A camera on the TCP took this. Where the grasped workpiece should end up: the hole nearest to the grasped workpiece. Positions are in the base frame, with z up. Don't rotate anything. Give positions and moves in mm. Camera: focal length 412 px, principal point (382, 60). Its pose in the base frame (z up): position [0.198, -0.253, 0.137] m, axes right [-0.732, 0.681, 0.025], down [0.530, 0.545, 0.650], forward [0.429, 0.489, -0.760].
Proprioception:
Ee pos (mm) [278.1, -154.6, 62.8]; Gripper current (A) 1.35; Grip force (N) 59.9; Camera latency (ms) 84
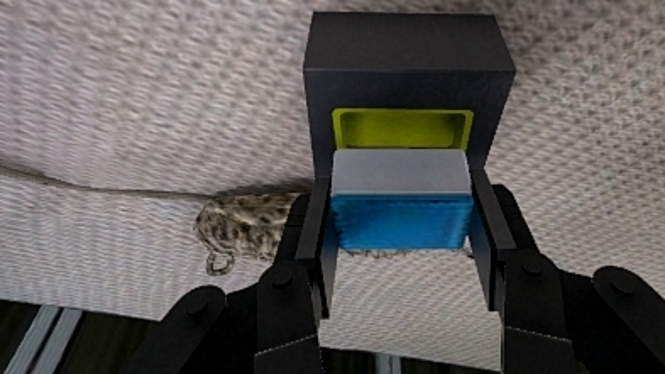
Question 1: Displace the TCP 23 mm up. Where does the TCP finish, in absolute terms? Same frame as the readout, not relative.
[278.1, -154.6, 85.8]
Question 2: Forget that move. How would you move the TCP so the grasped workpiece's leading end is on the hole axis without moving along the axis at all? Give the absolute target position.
[278.4, -151.1, 62.8]
